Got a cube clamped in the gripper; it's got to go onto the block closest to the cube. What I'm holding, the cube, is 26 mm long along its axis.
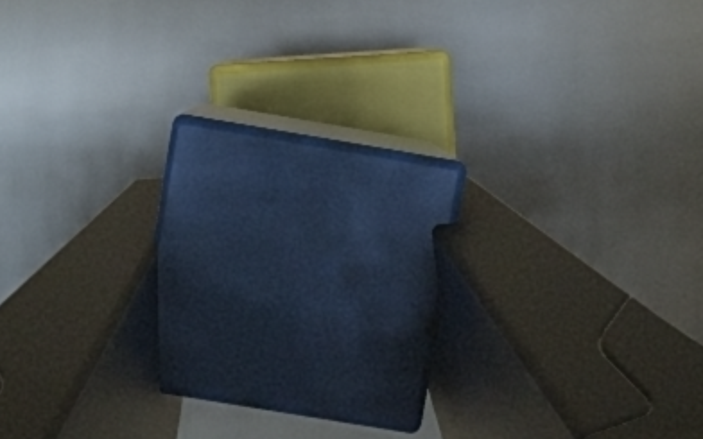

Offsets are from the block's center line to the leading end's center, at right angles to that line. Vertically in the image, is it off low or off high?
Low

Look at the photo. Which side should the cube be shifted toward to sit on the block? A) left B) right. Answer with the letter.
B

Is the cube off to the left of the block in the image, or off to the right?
It's off to the left.

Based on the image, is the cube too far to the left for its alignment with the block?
Yes

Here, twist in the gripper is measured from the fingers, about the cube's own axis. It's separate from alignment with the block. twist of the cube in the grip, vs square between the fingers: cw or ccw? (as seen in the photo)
cw

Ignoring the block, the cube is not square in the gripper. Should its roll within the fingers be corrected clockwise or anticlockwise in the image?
Anticlockwise

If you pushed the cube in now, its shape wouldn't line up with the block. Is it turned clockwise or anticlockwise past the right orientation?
It's turned clockwise past it.

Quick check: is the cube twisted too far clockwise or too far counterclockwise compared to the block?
clockwise
